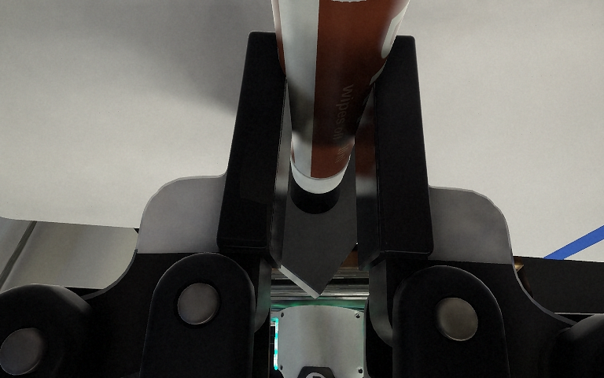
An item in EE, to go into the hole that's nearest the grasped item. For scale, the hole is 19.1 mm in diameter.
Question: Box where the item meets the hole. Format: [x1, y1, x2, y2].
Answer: [200, 0, 440, 240]
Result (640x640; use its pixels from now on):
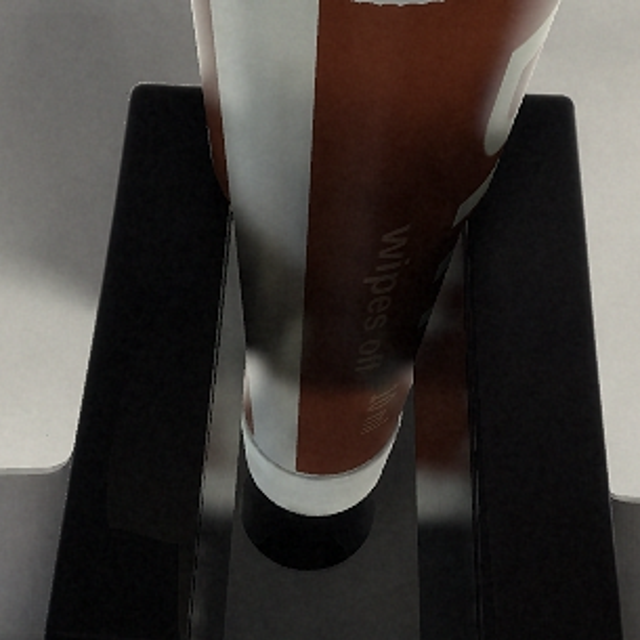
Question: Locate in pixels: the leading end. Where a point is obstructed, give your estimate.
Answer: [315, 449]
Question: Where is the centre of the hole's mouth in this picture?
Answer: [307, 505]
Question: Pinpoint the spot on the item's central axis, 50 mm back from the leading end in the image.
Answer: [340, 246]
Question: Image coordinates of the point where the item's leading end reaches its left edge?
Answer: [246, 441]
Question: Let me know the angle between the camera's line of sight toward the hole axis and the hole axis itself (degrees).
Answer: 20 degrees
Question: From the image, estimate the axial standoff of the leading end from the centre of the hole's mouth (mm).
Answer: 11.7 mm
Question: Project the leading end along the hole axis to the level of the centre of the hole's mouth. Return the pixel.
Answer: [311, 481]
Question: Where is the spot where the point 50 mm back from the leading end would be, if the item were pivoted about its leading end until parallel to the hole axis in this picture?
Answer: [344, 184]
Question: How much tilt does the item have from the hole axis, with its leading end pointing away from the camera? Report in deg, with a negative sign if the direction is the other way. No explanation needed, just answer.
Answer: 6
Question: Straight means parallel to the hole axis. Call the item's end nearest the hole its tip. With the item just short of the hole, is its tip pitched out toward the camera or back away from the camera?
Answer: Back away from the camera
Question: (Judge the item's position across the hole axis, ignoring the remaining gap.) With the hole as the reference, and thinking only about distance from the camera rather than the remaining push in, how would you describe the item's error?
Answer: Further from the camera than the target
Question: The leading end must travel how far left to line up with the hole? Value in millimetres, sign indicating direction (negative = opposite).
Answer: 0.3
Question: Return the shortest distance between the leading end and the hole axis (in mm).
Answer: 3.6 mm
